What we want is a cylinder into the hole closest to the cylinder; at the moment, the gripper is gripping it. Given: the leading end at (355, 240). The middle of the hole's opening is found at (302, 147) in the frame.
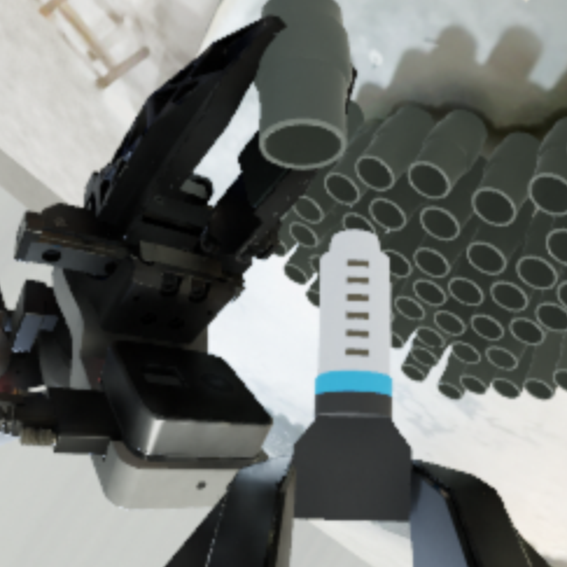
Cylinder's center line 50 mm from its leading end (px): (351, 479)
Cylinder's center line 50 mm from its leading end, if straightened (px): (360, 479)
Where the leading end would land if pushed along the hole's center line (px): (349, 140)
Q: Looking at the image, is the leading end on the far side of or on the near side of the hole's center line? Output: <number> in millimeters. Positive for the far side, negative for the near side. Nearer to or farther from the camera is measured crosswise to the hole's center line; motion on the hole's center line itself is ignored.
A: -3
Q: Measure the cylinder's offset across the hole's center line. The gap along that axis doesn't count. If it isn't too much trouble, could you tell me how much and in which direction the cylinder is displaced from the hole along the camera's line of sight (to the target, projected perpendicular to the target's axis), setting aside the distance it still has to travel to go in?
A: 3 mm toward the camera
